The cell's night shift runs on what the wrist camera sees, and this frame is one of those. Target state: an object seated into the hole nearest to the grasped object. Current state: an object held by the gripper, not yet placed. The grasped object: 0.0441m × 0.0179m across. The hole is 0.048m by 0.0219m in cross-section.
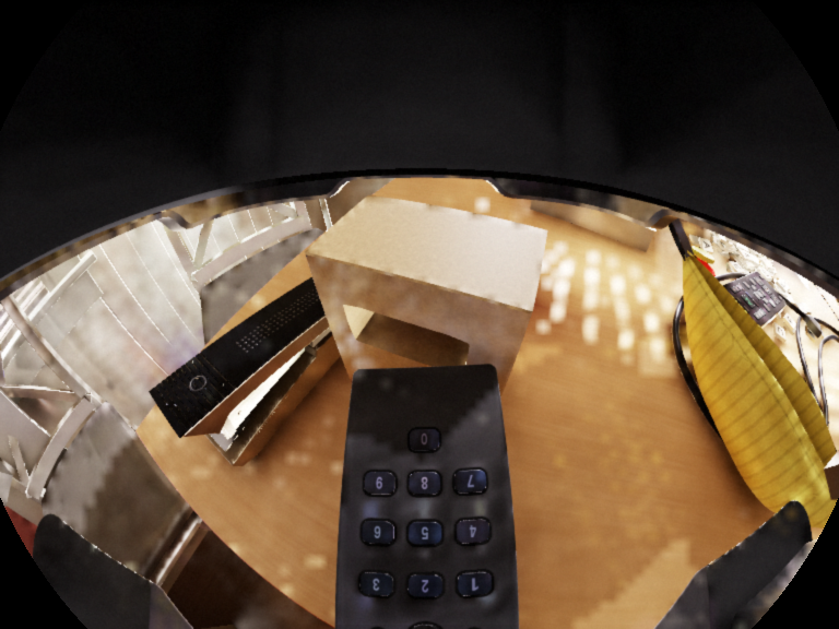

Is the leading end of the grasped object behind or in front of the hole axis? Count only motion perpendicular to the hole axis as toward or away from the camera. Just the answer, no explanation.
in front

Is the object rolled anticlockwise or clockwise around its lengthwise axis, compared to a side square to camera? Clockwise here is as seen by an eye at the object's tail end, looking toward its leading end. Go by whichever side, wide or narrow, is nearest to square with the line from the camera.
anticlockwise

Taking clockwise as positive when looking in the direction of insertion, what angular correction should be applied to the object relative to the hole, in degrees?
2°

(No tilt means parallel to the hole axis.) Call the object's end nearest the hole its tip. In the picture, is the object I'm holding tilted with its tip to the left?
Yes

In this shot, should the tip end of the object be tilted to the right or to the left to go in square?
It should be tilted to the right.

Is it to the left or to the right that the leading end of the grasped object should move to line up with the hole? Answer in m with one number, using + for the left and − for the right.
0.0126

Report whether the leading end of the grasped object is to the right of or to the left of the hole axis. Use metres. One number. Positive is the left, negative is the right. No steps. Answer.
-0.0126
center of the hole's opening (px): (403, 340)
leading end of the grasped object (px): (425, 378)
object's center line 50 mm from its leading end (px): (426, 538)
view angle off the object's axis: 62 deg
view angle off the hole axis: 58 deg
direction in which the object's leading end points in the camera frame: [0.00, -0.77, 0.64]
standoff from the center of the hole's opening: 0.0126 m
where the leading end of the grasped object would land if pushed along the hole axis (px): (439, 349)
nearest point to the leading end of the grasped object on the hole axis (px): (388, 367)
